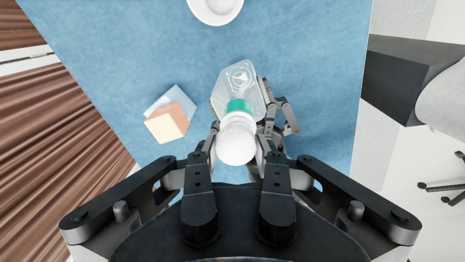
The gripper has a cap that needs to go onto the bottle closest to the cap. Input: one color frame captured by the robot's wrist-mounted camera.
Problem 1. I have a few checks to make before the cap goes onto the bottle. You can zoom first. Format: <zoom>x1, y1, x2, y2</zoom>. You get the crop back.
<zoom>180, 90, 280, 190</zoom>
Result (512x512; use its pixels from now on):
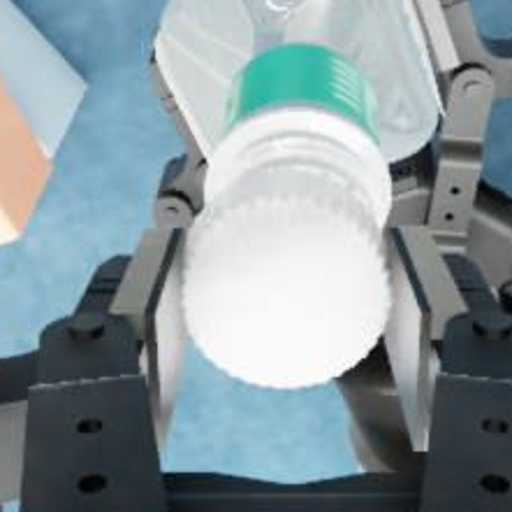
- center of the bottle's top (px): (296,236)
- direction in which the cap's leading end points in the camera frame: [0.02, -0.35, 0.94]
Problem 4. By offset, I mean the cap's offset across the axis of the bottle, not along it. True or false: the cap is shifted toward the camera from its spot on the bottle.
False
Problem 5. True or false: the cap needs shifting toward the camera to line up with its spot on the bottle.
True
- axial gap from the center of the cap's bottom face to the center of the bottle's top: 6.6 mm
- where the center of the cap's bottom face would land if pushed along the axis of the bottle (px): (285,242)
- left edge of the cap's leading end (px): (183,261)
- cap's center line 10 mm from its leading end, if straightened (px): (283,298)
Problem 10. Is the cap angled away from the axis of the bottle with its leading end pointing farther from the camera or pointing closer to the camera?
farther
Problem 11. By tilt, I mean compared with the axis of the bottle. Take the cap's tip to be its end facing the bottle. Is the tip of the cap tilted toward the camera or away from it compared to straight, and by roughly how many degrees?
Away from the camera, 13°
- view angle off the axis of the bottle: 35°
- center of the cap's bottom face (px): (284,263)
